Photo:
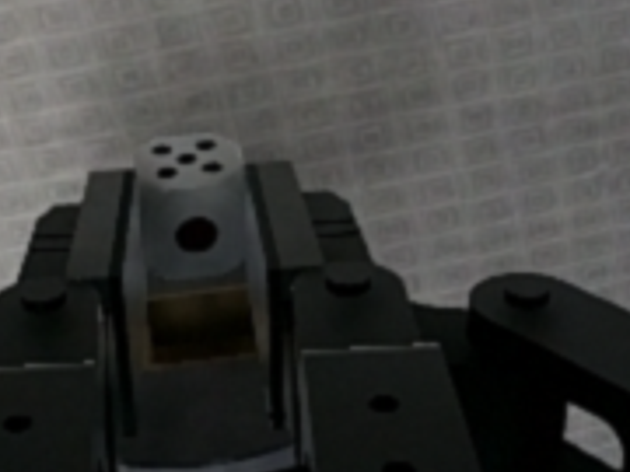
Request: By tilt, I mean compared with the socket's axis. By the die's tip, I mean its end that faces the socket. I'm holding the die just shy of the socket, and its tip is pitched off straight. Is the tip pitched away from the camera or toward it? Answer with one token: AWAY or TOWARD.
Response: AWAY
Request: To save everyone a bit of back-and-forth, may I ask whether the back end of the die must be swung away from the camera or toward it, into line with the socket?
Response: Away
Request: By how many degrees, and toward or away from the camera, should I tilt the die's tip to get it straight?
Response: 4 degrees, toward the camera.
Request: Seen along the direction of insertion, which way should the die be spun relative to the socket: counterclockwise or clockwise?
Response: It should be spun clockwise.
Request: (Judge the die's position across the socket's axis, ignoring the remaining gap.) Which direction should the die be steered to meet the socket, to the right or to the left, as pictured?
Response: It should be steered to the left.
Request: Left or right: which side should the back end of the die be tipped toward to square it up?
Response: Left
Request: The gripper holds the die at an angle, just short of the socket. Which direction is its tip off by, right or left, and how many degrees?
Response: Left, 5 degrees
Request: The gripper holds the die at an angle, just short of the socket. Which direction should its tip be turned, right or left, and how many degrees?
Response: Right, 5 degrees
